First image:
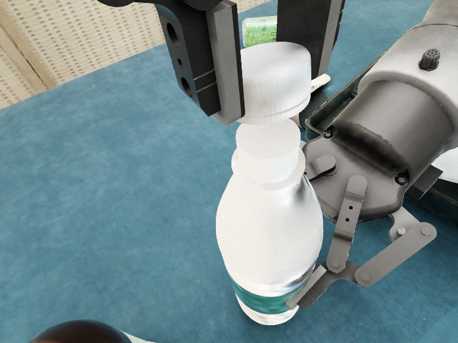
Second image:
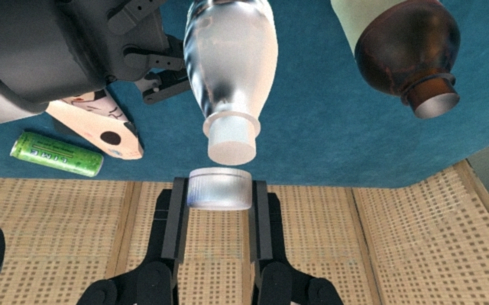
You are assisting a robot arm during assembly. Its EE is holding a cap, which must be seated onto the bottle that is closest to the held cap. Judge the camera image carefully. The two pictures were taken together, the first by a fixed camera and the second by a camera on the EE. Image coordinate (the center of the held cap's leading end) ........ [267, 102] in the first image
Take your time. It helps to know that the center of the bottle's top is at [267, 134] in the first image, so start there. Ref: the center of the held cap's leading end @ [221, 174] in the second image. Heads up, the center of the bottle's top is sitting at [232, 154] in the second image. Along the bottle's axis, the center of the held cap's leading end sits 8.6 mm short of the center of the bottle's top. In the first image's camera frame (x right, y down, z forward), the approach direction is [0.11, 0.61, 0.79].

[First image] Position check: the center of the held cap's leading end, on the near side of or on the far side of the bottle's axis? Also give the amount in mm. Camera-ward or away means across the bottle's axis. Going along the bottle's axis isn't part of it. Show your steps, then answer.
The first image: leading end at [267, 102], bottle at [267, 134]
The second image: leading end at [221, 174], bottle at [232, 154]
Let g be the gap along the axis, d the offset away from the first image's camera, and s the offset to the right in the first image
s ≈ -0.2 mm
In the first image it looks 12.4 mm out along the axis: 0.71 g + 0.71 d = 12.4
In the second image it looks -6.0 mm across the axis (right is positive): -0.69 d - 0.72 s = -6.0
Solving: g = 8.6 mm, d = 8.9 mm
Answer: 8.9 mm to the far side
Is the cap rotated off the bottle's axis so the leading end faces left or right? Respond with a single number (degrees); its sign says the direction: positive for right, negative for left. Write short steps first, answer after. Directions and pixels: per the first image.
Leading end at [267, 102]
10 mm back along its center line: [263, 77]
If it were straight, that would be at [267, 79]
The difference has a component of 3.5 px left
At about 2.79 px/mm, that's 3.5 / 2.79 = 1.3 mm
Its rear end leans asin(1.3 / 10) = 7° that way, so its leading end points right
Answer: 7
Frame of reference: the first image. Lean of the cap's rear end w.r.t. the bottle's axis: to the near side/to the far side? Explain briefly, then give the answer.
Leading end at [267, 102]
10 mm back along its center line: [263, 77]
If it were straight, that would be at [267, 79]
The difference has a component of 3.0 px to the far side
At about 1.64 px/mm, that's 3.0 / 1.64 = 1.8 mm
Its rear end leans asin(1.8 / 10) = 10° that way, so its leading end points to the near side
Answer: Far side
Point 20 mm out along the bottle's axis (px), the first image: [267, 91]
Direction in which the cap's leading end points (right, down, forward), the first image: [0.21, 0.74, 0.64]
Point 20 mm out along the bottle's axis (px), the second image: [232, 190]
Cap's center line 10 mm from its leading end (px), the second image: [220, 193]
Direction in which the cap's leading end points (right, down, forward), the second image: [0.01, -0.95, 0.32]
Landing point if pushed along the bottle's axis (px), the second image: [221, 160]
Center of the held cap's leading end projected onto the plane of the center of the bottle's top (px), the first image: [267, 118]
